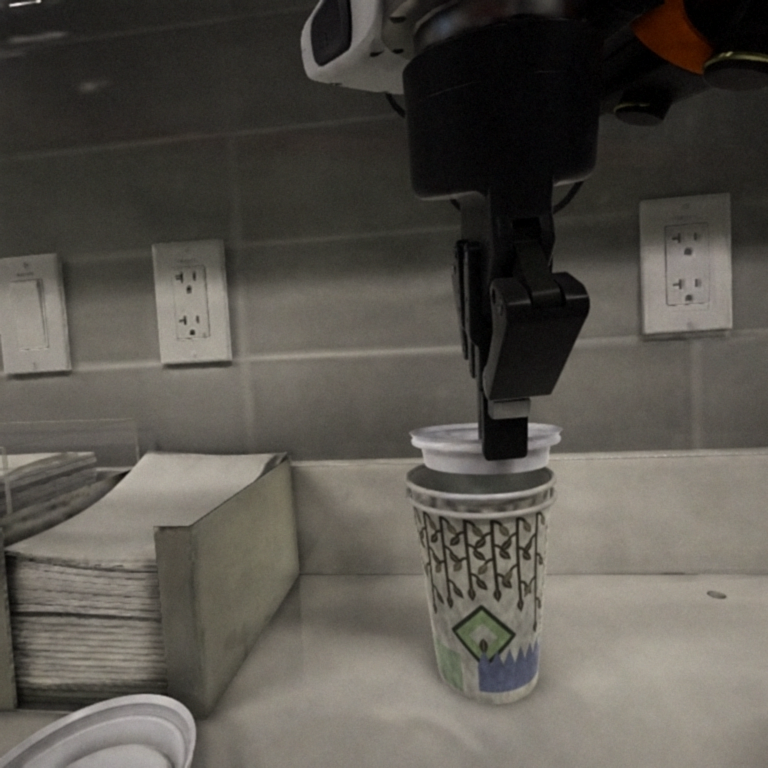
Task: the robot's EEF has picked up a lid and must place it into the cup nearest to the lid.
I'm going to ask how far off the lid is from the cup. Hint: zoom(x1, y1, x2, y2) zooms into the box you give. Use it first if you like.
zoom(380, 350, 660, 630)
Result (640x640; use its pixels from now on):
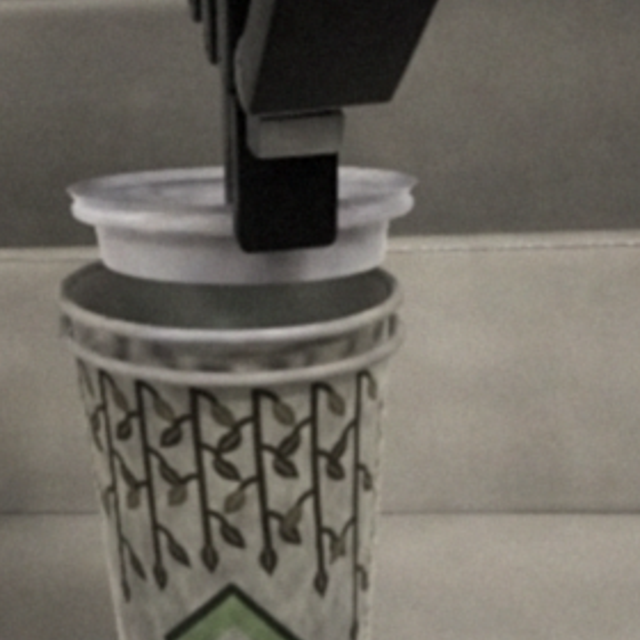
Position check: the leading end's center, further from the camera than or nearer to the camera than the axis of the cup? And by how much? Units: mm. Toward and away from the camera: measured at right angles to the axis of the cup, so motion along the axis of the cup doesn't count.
Unclear from this view: probably between 2.0 mm nearer and 9.0 mm further. I'd look again from closer, or from another side.
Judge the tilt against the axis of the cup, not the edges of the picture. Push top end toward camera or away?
toward
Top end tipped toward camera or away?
away
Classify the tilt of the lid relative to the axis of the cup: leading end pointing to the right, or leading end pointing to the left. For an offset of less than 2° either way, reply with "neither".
neither
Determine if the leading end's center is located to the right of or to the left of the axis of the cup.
right
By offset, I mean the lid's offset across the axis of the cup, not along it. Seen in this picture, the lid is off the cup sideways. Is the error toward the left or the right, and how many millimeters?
Toward the right, 4.2 mm
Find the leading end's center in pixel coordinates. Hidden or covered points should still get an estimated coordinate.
(239, 257)
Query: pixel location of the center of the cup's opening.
(224, 282)
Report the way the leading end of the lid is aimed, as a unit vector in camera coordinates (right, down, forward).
[0.05, 1.00, 0.00]
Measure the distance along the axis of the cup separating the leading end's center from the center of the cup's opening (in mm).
5.4 mm
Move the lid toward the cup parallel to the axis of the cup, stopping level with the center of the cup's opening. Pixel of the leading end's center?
(239, 276)
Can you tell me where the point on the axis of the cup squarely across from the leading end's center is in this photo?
(223, 262)
